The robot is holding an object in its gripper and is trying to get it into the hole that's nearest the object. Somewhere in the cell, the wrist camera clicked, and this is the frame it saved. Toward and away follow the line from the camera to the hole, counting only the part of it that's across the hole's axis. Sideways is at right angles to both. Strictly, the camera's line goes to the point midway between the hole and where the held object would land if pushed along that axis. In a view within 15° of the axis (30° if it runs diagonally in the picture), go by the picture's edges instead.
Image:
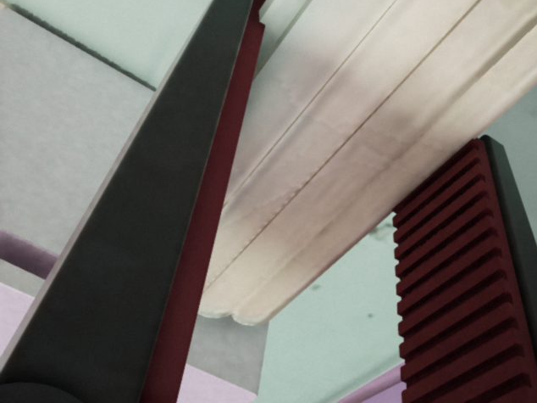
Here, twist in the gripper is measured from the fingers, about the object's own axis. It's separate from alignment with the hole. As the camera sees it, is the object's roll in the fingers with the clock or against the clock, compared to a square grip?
against the clock

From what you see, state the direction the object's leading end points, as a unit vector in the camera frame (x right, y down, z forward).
[-0.54, 0.59, 0.60]

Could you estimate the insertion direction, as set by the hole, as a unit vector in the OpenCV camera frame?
[-0.53, 0.56, 0.63]

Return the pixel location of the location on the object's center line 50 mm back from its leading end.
(301, 165)

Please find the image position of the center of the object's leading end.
(178, 301)

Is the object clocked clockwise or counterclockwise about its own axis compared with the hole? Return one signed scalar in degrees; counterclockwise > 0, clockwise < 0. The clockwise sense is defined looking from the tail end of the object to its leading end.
11

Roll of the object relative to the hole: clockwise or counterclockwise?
counterclockwise

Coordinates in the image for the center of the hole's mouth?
(76, 278)

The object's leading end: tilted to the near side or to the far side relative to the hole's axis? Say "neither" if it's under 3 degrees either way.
neither

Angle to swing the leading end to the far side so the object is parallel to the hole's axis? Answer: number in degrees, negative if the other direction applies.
2

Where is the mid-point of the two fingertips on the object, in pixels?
(339, 114)

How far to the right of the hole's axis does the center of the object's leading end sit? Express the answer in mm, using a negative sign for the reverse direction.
22
